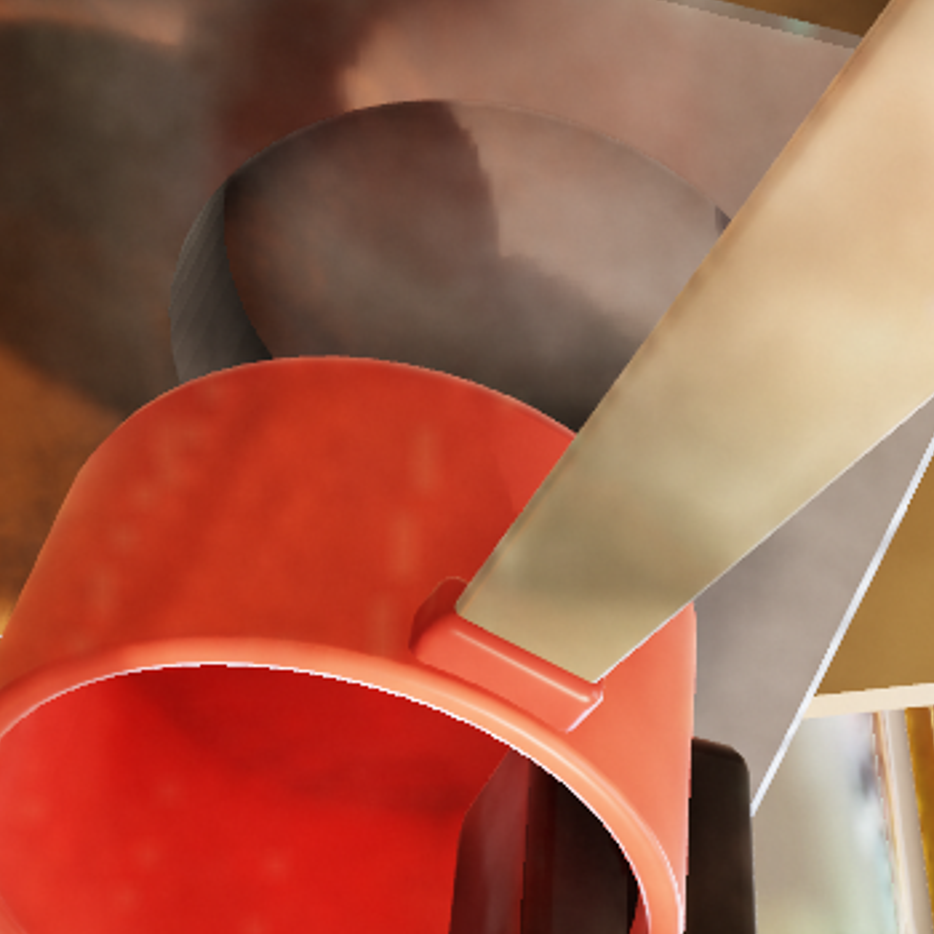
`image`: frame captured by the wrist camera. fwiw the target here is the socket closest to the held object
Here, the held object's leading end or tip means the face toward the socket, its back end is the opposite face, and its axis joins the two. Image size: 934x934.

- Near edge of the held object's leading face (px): (446, 360)
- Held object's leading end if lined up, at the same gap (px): (423, 558)
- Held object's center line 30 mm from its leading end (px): (302, 889)
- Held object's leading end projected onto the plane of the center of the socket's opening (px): (435, 408)
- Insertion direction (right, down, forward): [0.23, -0.65, 0.72]
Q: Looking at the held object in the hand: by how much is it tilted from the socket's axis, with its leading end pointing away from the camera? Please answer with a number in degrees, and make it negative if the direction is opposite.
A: 1
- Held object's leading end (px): (377, 584)
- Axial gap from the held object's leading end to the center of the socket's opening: 23 mm
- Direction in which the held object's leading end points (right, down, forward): [0.17, -0.66, 0.73]
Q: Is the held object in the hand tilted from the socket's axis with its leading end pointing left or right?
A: Left
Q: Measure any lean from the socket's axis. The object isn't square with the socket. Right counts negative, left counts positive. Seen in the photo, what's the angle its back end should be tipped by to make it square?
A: 3°
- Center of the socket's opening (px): (477, 381)
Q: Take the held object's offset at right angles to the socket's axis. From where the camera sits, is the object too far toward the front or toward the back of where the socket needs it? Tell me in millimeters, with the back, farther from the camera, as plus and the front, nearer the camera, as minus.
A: +5 mm
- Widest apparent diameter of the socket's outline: 650 px
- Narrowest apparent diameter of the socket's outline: 491 px
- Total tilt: 3 degrees
